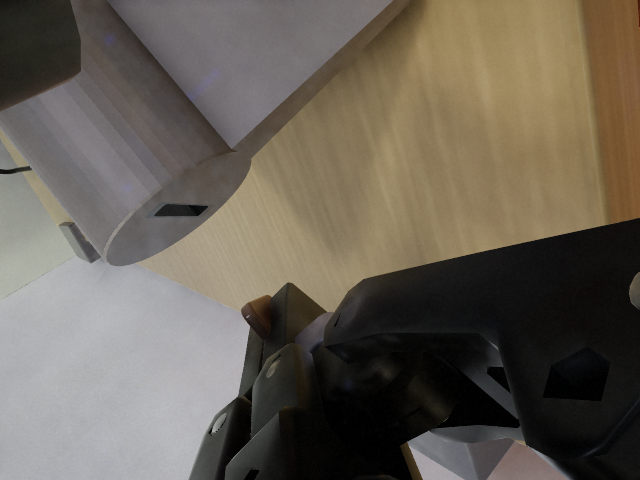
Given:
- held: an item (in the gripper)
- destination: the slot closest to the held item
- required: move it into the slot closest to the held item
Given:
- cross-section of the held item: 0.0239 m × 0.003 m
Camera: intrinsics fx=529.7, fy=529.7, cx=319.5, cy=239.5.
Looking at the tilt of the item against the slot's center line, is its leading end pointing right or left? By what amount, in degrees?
1 degree left

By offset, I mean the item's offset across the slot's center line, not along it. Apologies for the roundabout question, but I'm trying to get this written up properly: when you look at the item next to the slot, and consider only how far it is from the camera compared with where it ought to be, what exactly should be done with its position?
Move it farther from the camera

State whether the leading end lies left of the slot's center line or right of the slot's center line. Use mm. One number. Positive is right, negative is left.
-0.5

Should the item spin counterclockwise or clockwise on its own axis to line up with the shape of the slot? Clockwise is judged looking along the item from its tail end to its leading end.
Counterclockwise

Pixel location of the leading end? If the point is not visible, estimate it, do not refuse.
(254, 300)

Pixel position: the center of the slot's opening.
(183, 210)

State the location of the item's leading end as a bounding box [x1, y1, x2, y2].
[238, 293, 268, 309]

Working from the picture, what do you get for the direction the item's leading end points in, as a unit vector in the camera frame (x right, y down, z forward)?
[-0.65, -0.75, 0.09]

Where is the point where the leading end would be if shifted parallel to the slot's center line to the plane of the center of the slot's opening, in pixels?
(177, 207)
